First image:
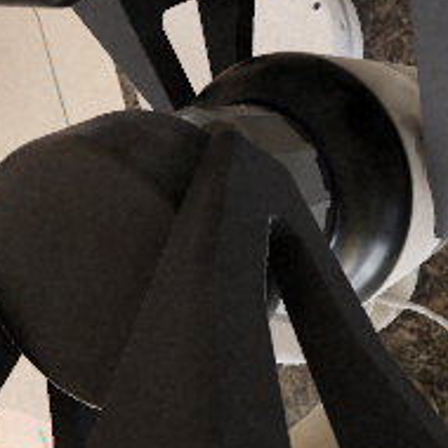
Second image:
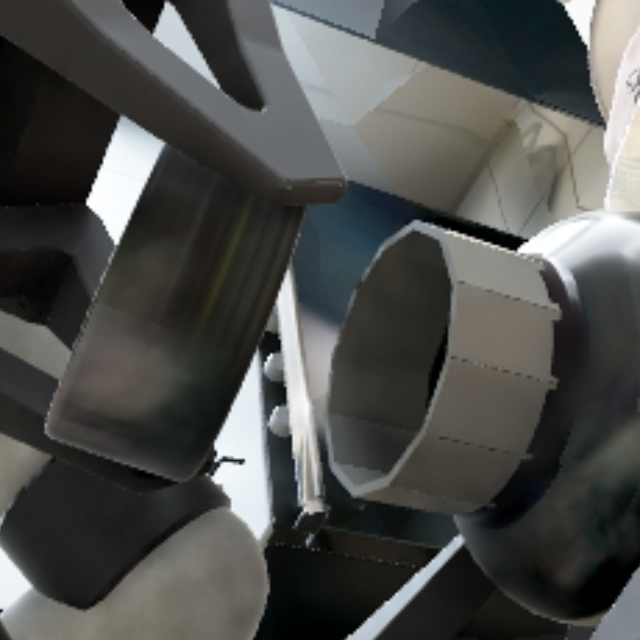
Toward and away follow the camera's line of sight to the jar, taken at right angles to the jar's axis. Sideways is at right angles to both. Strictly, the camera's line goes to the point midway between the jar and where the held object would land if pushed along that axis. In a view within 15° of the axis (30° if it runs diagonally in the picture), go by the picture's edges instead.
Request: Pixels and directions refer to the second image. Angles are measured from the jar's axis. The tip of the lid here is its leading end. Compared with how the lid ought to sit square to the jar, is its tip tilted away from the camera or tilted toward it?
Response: Toward it
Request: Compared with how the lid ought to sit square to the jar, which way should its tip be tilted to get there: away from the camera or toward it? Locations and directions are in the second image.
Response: Away from the camera
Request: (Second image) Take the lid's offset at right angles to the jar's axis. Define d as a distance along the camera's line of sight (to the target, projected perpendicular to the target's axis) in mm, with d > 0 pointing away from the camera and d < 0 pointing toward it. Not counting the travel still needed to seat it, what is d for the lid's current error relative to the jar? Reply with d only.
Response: 5.4
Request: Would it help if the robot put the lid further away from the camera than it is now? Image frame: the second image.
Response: No
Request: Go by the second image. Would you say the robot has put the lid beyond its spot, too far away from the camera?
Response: Yes
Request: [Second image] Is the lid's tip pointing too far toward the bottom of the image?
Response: Yes
